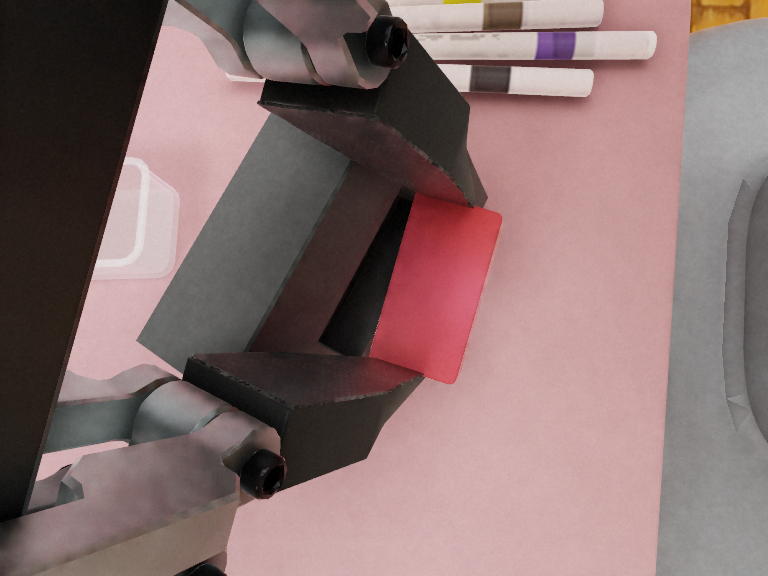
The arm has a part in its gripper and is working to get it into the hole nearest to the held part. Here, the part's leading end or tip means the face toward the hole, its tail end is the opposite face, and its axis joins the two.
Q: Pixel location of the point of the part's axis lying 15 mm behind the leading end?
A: [458, 293]
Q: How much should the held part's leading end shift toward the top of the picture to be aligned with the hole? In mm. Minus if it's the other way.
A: -0.5
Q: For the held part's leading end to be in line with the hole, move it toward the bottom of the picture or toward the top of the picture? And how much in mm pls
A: 0.5 mm down
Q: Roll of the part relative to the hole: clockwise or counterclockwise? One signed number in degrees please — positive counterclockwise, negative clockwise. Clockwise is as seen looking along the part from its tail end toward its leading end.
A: 13
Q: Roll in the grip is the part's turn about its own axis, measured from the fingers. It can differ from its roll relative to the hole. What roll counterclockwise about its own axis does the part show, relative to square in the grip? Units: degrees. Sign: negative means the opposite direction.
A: 0
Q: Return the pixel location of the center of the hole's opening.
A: [382, 271]
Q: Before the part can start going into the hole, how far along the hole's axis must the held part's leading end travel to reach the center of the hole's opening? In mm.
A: 4.3 mm
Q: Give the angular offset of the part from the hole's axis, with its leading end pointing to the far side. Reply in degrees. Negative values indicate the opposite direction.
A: -17
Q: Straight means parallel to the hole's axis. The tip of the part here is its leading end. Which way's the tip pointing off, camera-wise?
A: Toward the camera.
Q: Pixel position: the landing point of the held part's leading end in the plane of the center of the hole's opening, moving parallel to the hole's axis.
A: [383, 269]
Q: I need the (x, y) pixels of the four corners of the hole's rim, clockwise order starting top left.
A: [410, 170], [437, 211], [357, 363], [316, 344]
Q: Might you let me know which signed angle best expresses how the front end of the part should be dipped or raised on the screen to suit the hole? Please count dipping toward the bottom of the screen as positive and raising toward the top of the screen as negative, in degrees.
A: -7°
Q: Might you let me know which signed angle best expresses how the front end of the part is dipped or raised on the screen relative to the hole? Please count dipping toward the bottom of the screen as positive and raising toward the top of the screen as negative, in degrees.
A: +7°
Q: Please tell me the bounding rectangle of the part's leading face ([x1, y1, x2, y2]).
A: [366, 187, 425, 359]
